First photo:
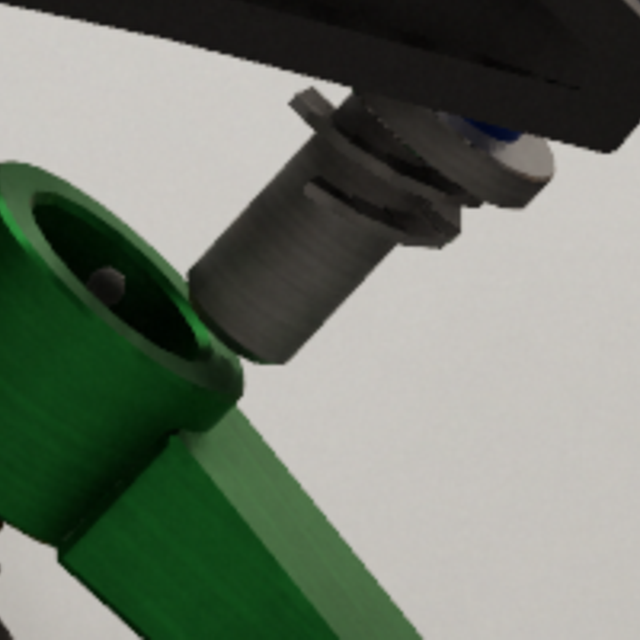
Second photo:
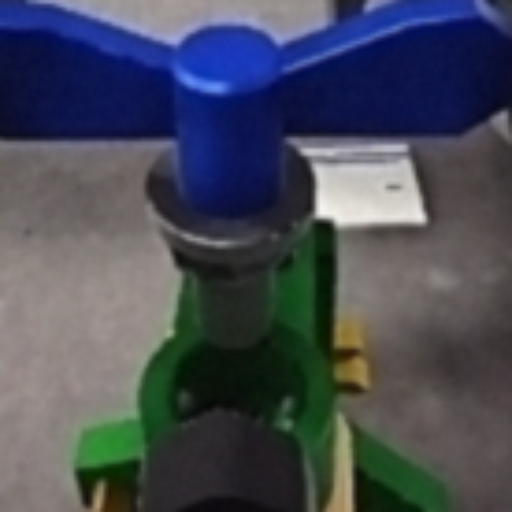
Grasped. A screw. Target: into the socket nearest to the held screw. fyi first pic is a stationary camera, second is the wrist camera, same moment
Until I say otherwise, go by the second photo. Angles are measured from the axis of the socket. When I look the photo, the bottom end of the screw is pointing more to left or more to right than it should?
left

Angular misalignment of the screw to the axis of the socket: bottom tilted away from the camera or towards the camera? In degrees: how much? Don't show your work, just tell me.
Away, 1 degree

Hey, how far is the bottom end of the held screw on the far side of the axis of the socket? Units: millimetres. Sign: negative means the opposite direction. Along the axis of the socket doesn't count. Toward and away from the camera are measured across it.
10

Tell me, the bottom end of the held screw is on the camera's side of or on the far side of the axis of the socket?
Far side

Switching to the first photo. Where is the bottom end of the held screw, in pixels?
(227, 328)

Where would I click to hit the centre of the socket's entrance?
(121, 277)

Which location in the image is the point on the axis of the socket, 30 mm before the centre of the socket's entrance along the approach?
(347, 34)

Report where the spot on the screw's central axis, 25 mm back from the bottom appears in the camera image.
(413, 126)

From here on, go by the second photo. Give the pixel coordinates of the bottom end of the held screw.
(234, 323)

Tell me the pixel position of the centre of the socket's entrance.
(236, 389)

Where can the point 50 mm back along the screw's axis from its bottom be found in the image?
(227, 67)

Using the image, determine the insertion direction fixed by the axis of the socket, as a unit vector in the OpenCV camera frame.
[0.07, 0.84, 0.54]

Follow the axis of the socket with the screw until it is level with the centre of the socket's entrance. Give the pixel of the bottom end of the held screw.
(235, 335)

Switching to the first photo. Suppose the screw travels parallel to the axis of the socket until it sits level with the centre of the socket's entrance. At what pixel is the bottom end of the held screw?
(206, 350)
